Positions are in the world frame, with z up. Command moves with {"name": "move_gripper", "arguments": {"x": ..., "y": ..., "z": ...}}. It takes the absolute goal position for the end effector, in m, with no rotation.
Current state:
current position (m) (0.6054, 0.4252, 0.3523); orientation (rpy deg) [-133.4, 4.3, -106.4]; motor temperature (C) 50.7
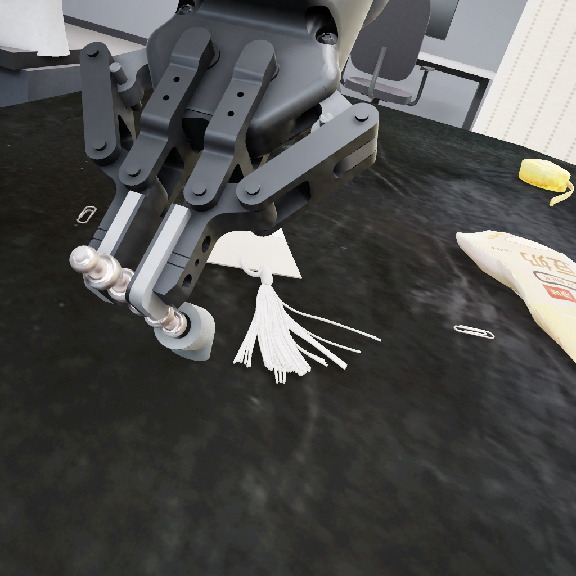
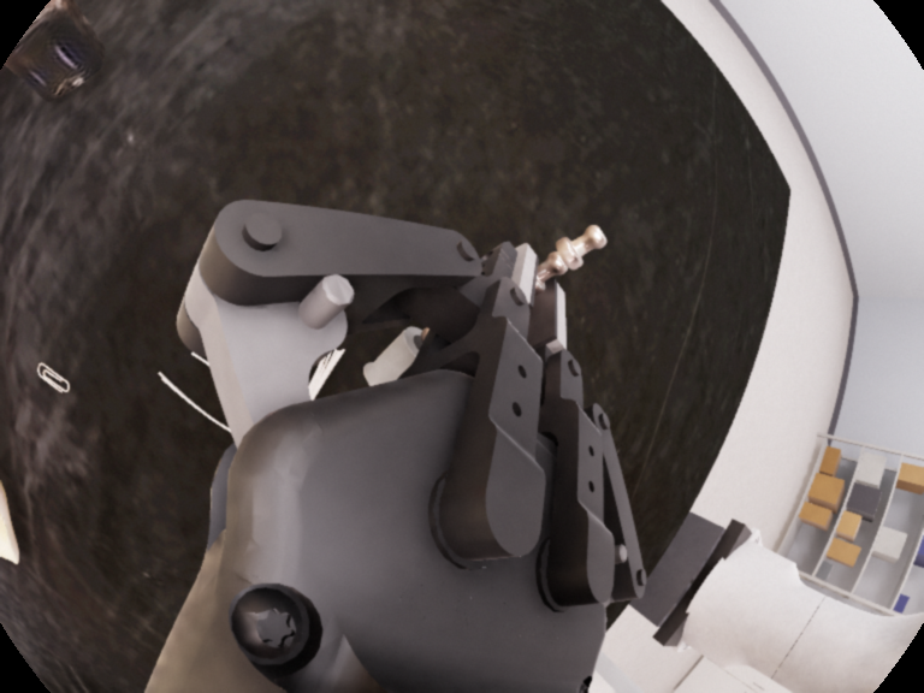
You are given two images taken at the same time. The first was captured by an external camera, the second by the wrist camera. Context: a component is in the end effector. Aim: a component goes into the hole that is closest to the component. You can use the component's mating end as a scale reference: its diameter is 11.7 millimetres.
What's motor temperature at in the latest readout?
50.7 C
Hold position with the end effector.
{"name": "move_gripper", "arguments": {"x": 0.6054, "y": 0.4252, "z": 0.3523}}
